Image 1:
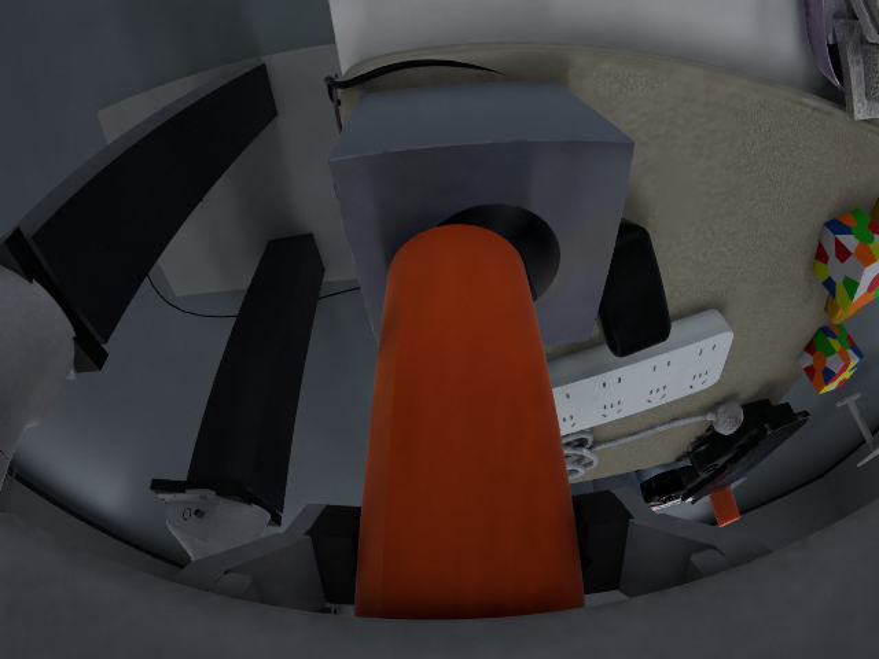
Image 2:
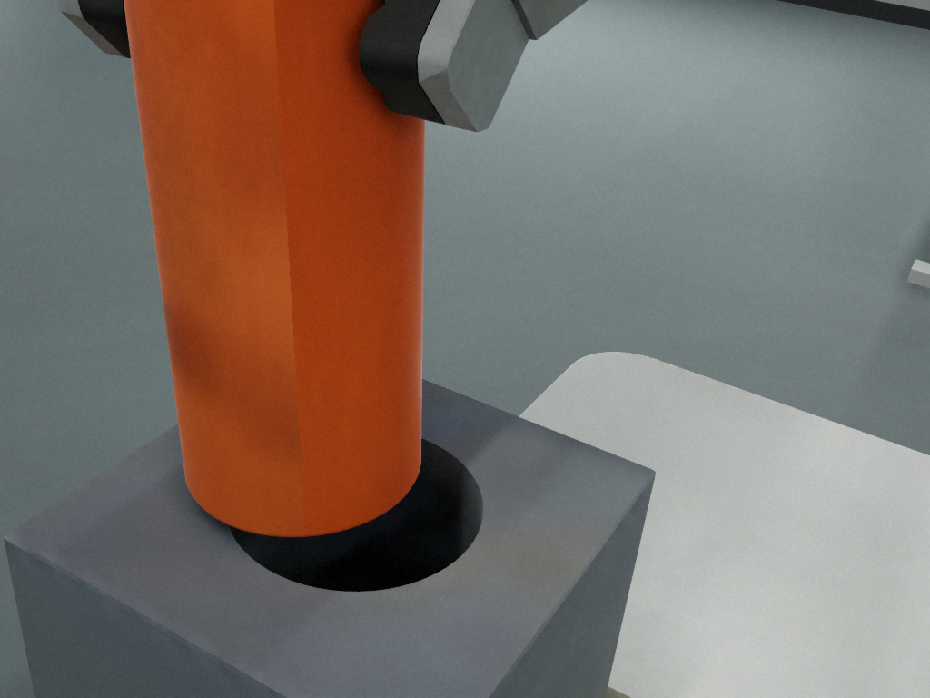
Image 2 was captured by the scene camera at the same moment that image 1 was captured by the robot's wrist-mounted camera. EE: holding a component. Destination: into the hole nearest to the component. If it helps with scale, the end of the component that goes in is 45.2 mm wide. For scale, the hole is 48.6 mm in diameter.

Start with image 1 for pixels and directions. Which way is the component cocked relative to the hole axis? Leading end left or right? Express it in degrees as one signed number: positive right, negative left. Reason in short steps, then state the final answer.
Leading end at (456, 280)
50 mm back along its center line: (463, 413)
If it were straight, that would be at (476, 411)
The difference has a component of 13.4 px left
At about 4.03 px/mm, that's 13.4 / 4.03 = 3.3 mm
Its tail end leans asin(3.3 / 50) = 4° that way, so its leading end points right
Answer: 4

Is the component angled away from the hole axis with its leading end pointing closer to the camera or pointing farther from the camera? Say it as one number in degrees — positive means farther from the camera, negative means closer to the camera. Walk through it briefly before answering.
If it were straight, the component would be seen about 40° from end-on
It's seen about 41° from end-on
Its tail end leans 41 - 40 = 1° farther from the camera, so its leading end points closer to the camera
Answer: -1

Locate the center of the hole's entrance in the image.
(489, 267)

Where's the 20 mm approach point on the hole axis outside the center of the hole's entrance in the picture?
(500, 307)

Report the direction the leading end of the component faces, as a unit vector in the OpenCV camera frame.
[0.00, -0.74, 0.68]

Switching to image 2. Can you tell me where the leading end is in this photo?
(305, 463)

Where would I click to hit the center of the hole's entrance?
(356, 500)

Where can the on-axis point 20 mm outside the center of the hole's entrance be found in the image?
(360, 415)

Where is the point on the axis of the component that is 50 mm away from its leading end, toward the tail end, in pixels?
(291, 224)

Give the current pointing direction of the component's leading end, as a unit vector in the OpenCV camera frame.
[-0.03, 0.87, 0.49]

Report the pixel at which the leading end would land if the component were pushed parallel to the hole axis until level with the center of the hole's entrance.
(304, 480)

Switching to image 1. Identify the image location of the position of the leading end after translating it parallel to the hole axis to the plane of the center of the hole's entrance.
(455, 272)

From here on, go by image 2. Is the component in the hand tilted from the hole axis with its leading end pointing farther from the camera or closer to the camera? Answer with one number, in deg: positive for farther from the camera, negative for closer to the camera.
-2
